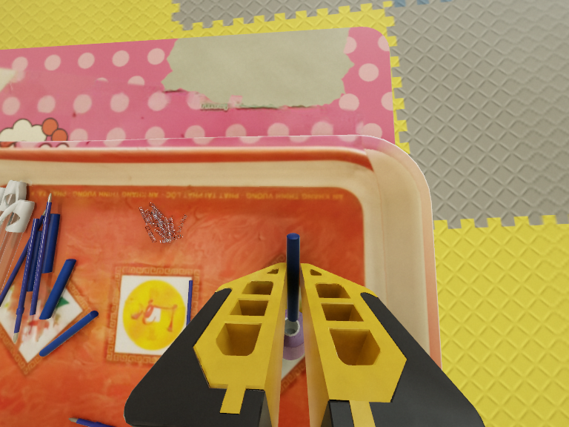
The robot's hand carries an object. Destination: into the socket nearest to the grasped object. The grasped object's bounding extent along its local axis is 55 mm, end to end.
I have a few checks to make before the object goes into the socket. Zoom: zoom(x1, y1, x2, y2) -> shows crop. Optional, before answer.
zoom(250, 250, 350, 350)
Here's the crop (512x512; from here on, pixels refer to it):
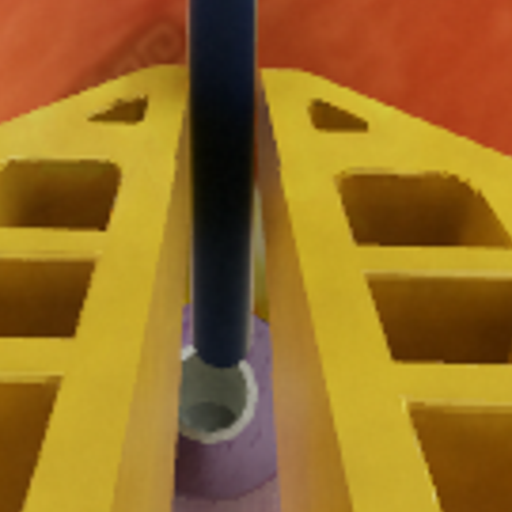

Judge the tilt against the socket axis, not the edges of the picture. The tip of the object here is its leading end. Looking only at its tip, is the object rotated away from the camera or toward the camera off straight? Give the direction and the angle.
Toward the camera, 5°

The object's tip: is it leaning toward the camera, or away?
toward

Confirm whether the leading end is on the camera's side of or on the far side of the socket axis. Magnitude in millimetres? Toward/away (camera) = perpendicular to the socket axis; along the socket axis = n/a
Camera's side, 2.5 mm

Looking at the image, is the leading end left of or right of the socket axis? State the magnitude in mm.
Right, 1.5 mm

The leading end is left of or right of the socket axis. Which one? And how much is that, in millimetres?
Right, 1.5 mm

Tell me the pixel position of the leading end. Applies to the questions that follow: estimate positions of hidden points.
(221, 343)

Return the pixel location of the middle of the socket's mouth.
(208, 390)

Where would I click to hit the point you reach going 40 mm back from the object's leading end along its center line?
(222, 58)

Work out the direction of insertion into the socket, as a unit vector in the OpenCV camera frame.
[0.01, 0.90, 0.43]

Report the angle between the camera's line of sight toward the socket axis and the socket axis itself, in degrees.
31 deg

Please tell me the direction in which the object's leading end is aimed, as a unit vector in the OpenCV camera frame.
[0.02, 0.94, 0.35]

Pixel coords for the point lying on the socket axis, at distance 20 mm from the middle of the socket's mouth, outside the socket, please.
(209, 285)

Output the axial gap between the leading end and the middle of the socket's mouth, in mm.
13.3 mm

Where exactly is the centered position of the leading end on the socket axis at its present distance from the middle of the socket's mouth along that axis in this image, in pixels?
(208, 322)

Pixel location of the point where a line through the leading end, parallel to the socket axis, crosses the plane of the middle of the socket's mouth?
(220, 411)
